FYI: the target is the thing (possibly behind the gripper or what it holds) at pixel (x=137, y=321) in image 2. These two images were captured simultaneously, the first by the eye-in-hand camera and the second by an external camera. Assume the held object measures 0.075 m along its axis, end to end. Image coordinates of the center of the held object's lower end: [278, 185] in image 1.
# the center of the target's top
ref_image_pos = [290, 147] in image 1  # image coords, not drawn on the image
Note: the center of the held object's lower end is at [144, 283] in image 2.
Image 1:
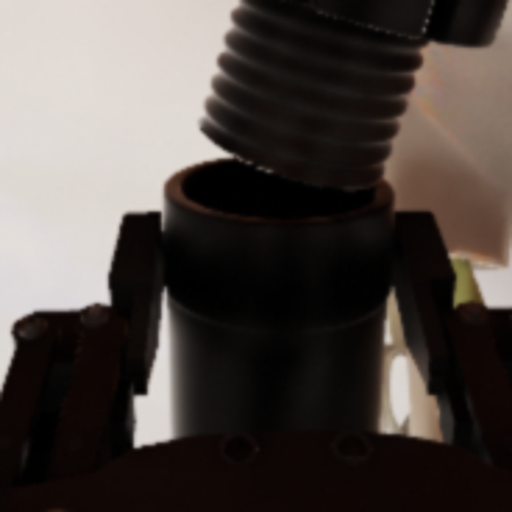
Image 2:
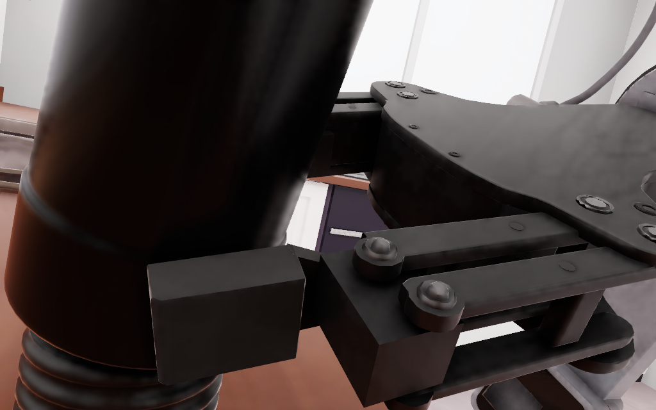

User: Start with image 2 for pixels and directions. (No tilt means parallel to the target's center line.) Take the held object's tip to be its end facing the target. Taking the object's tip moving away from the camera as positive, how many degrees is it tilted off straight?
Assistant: 15°
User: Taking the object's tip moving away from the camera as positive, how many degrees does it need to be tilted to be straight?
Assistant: -15°
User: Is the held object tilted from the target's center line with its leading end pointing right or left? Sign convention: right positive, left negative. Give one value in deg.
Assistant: -5
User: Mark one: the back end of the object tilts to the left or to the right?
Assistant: right
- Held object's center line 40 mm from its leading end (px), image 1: [275, 383]
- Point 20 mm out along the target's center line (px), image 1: [258, 244]
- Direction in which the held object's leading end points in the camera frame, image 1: [0.01, -0.99, -0.16]
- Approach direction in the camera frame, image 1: [0.28, -0.94, -0.21]
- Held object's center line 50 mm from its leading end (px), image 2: [223, 14]
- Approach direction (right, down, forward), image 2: [-0.21, 0.97, 0.13]
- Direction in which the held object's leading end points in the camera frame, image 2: [-0.37, 0.87, 0.33]
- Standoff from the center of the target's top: 8 mm
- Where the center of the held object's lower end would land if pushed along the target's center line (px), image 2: [138, 321]
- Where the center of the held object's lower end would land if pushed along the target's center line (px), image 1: [290, 148]
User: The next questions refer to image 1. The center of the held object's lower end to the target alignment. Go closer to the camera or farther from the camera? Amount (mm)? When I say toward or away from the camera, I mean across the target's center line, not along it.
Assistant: 0 mm
